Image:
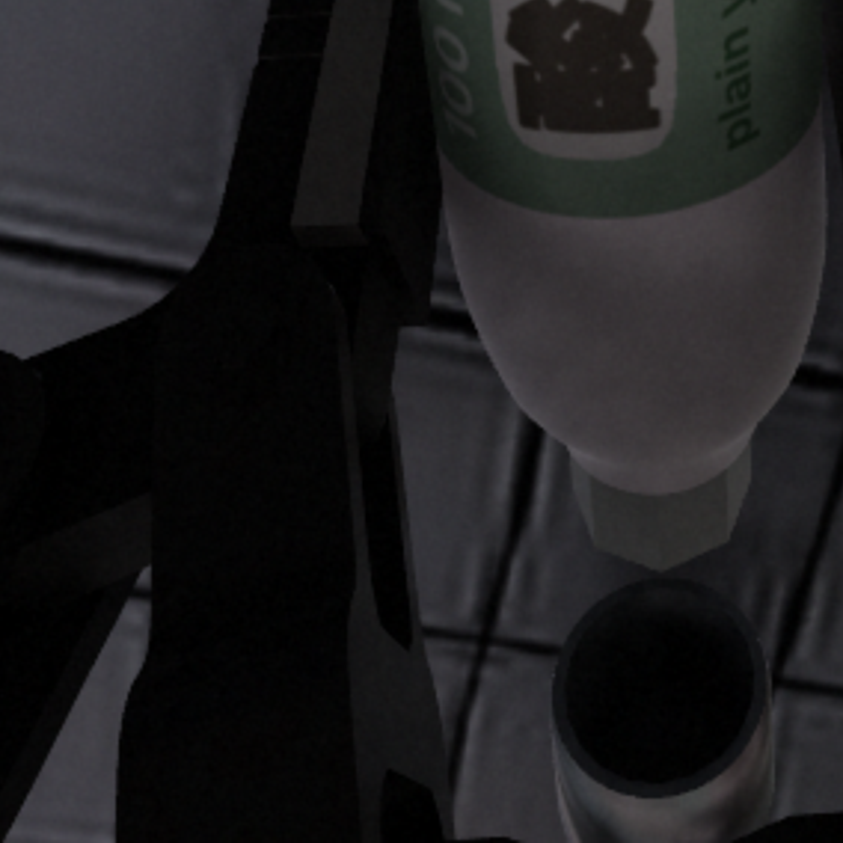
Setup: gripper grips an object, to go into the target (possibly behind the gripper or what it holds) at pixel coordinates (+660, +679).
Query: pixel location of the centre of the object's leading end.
x=662, y=483

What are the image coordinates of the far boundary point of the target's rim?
x=652, y=590

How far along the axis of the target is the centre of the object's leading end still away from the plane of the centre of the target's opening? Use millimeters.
22.3 mm

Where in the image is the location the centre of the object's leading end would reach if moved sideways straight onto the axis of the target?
x=645, y=519

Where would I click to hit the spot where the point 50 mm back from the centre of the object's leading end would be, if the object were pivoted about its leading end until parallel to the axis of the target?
x=628, y=85

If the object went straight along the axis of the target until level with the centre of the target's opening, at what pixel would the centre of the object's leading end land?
x=675, y=639

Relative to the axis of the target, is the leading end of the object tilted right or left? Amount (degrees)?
left, 1 degree

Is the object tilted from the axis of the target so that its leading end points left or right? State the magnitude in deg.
left, 1 degree

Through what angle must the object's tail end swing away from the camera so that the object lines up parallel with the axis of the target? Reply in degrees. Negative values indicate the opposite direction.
+5

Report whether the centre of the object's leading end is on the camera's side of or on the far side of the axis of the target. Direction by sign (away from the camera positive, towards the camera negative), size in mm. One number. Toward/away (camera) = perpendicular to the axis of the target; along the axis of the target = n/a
+4.3
